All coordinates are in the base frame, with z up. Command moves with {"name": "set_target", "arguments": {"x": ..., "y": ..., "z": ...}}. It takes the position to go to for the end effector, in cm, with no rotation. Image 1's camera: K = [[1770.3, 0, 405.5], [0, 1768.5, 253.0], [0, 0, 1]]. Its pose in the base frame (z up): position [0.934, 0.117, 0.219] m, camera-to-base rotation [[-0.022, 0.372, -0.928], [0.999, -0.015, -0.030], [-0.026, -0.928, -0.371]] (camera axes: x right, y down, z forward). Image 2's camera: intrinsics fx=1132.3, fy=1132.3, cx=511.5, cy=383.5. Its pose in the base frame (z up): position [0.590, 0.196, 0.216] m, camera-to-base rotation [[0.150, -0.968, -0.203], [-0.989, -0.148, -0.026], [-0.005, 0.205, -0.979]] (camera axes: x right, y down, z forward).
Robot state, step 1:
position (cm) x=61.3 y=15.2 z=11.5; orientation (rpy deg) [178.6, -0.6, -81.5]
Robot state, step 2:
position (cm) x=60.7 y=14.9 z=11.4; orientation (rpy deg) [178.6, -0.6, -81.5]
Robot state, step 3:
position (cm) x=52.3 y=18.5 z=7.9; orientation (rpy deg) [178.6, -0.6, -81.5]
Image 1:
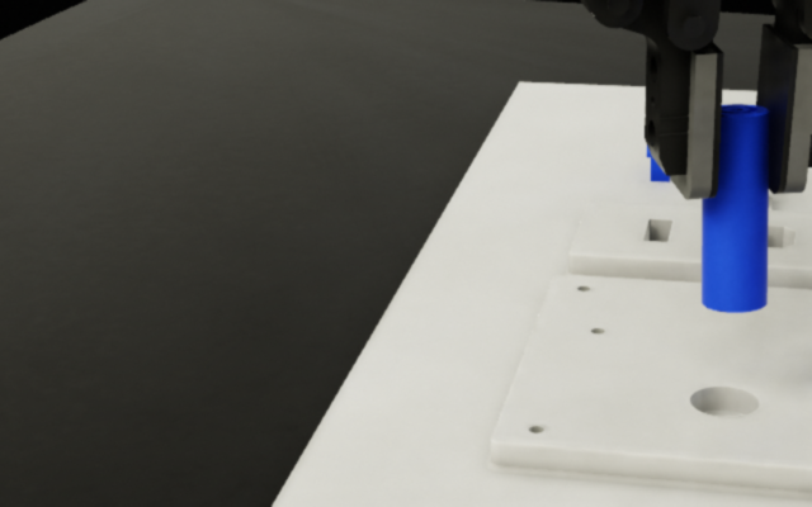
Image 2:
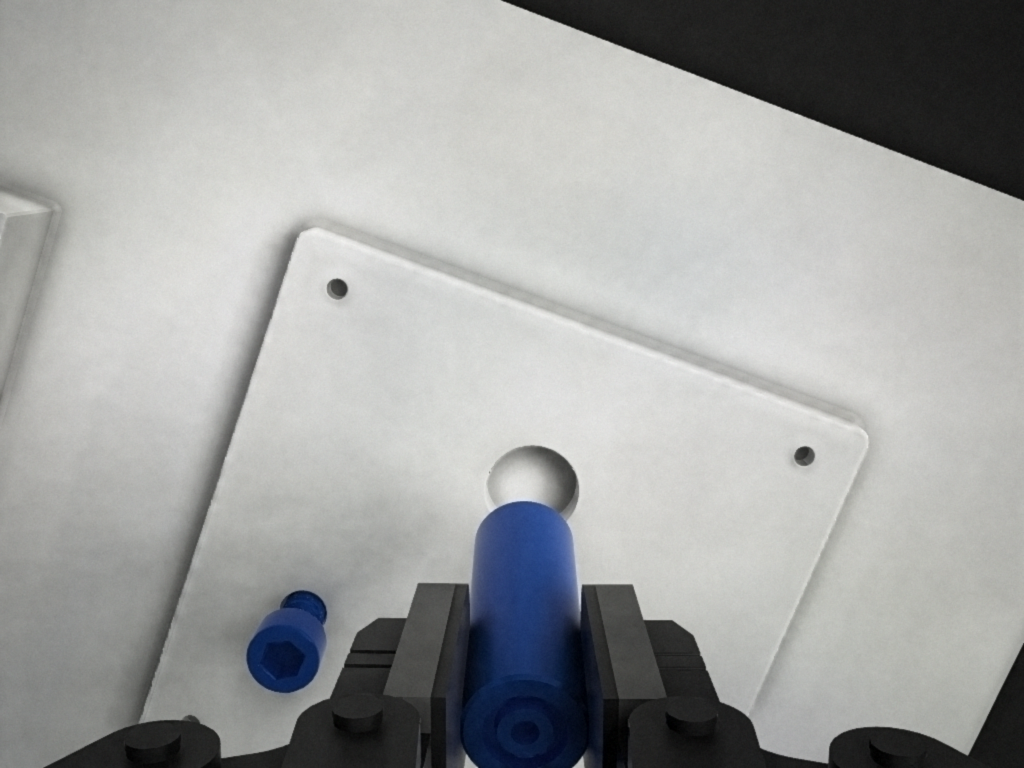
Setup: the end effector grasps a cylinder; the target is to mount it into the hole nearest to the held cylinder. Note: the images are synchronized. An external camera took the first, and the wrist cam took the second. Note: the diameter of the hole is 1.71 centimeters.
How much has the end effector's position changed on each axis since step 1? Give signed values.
x=-9.0 y=3.3 z=-3.6
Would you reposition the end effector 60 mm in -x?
{"name": "set_target", "arguments": {"x": 46.3, "y": 18.5, "z": 7.9}}
